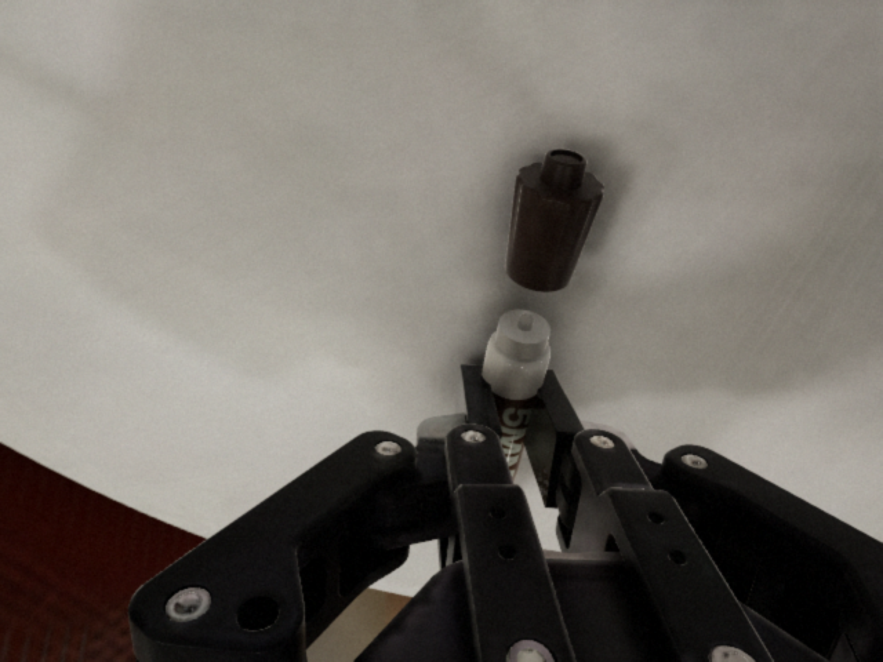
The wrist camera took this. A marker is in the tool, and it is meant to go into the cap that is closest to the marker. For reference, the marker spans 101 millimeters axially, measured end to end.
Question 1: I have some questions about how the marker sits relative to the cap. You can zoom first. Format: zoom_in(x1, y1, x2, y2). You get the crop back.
zoom_in(360, 240, 620, 500)
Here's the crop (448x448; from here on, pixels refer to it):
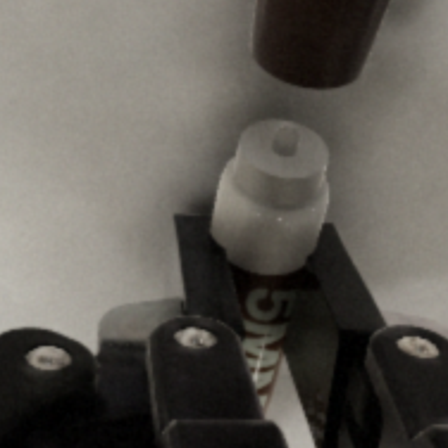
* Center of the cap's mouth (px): (306, 55)
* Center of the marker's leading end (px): (289, 127)
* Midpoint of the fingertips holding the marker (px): (247, 270)
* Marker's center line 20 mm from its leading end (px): (265, 224)
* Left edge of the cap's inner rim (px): (254, 44)
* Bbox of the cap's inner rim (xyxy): [254, 27, 359, 87]
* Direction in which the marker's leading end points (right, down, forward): [0.09, -0.75, -0.65]
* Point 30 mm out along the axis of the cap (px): (267, 213)
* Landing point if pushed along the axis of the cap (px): (306, 55)
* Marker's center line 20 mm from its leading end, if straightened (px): (264, 225)
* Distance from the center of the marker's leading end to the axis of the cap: 0.0 mm
